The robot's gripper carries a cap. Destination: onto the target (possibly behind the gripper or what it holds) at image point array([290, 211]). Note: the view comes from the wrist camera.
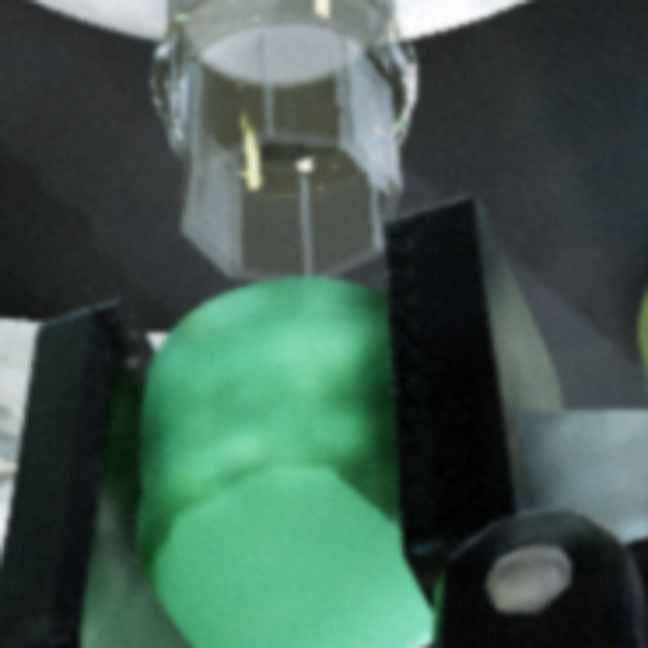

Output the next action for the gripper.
Tilt the cap's tail end 6° farther from the camera, pivoting on its leading end. Shift the cap 4 mm farther from the camera. Then guide it straight on.

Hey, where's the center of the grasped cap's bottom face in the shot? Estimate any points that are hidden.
x=301, y=395

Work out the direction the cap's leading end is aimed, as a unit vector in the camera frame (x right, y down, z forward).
[0.00, -0.59, 0.80]

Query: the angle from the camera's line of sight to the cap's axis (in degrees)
44°

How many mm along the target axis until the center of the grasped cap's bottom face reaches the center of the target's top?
25 mm

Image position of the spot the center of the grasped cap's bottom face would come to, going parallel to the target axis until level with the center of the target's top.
x=291, y=182

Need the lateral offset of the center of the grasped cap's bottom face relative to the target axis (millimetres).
4 mm
